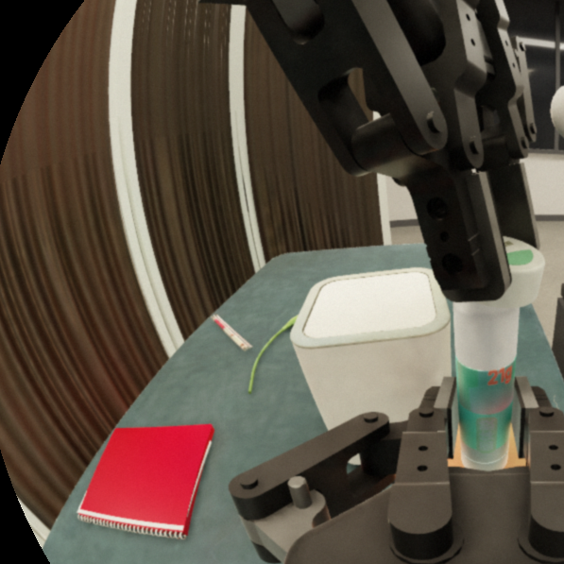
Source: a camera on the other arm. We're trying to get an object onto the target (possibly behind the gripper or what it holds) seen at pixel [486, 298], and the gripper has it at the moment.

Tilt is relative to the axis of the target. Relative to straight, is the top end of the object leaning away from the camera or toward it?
It leans 3.6 degrees toward the camera.
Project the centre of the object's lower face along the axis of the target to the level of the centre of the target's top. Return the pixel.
(495, 295)
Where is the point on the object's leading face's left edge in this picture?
(452, 278)
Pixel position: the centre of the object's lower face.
(495, 284)
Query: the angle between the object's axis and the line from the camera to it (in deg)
62.1 degrees
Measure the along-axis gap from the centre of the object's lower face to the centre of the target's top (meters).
0.004 m
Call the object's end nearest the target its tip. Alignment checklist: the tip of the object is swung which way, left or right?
left
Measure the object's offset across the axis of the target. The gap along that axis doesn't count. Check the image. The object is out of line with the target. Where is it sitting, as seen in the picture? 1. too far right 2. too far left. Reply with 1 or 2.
1
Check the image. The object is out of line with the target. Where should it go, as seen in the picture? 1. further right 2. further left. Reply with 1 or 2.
2
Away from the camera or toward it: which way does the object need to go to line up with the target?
toward
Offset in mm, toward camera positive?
-3 mm
